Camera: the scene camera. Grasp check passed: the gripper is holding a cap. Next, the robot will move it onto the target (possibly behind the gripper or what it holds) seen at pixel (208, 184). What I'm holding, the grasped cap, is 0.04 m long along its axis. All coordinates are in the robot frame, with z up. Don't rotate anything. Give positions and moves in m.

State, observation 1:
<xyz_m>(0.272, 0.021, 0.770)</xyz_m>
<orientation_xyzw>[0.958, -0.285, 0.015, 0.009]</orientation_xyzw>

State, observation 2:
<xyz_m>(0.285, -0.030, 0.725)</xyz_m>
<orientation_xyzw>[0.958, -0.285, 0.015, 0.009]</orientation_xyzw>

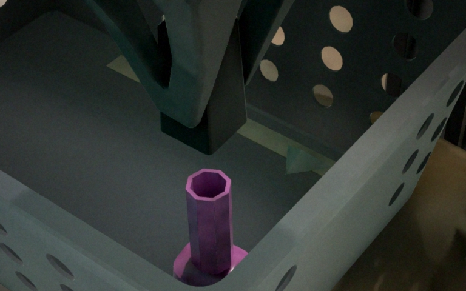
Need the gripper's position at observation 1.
(0.272, 0.021, 0.770)
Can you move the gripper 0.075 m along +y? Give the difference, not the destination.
(0.000, 0.075, 0.000)
